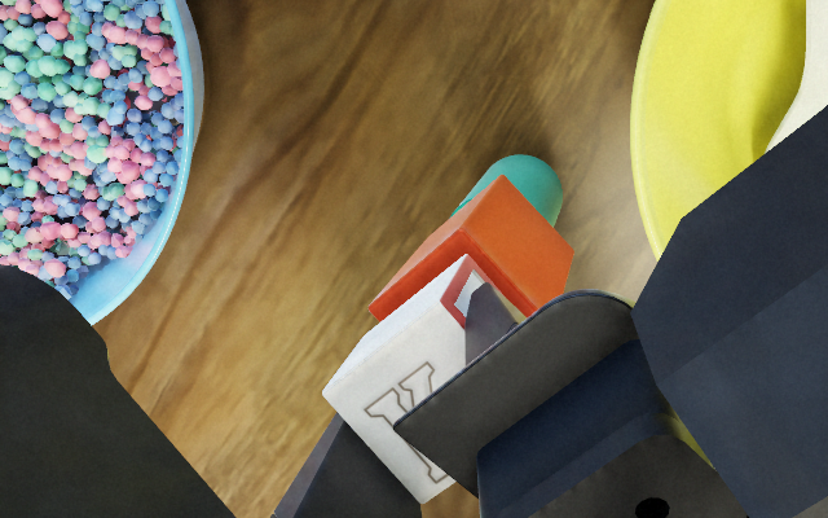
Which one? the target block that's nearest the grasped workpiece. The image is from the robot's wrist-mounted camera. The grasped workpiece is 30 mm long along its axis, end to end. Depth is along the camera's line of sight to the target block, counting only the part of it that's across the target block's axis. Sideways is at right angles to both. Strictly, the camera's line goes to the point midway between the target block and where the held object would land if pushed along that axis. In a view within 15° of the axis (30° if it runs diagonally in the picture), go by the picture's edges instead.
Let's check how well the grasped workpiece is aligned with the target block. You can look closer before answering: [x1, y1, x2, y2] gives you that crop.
[330, 150, 670, 490]
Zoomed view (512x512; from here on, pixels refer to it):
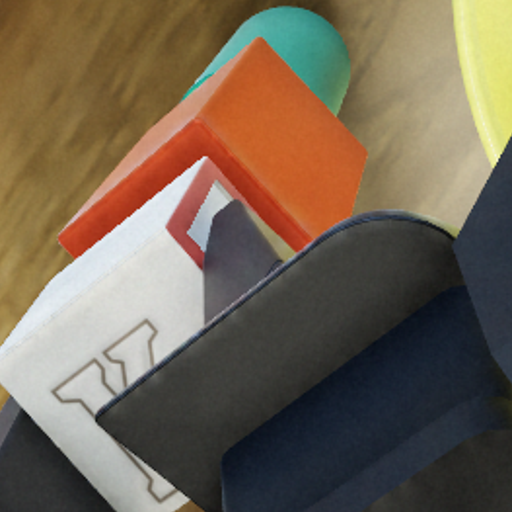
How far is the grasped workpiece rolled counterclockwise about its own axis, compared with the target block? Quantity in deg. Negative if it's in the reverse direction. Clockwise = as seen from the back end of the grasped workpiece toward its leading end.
-1.5
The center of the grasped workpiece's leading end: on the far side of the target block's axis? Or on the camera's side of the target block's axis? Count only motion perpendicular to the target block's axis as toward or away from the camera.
far side
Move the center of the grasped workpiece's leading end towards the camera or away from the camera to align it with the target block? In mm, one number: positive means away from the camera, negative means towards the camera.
-2.6
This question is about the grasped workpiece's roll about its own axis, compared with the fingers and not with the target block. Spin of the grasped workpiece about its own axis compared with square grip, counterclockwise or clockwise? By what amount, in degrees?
clockwise, 1.1 deg
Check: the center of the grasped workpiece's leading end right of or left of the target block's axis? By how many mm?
right, 3.0 mm
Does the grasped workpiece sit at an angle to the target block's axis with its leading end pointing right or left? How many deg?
left, 1.4 deg
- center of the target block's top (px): (191, 255)
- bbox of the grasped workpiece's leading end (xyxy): [51, 153, 342, 426]
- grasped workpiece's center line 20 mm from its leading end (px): (165, 353)
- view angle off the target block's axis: 23.1 deg
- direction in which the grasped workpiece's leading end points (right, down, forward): [0.22, -0.28, 0.93]
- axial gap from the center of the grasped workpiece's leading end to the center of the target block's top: 5.6 mm
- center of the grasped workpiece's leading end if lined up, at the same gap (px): (183, 268)
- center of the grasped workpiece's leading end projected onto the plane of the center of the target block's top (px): (201, 280)
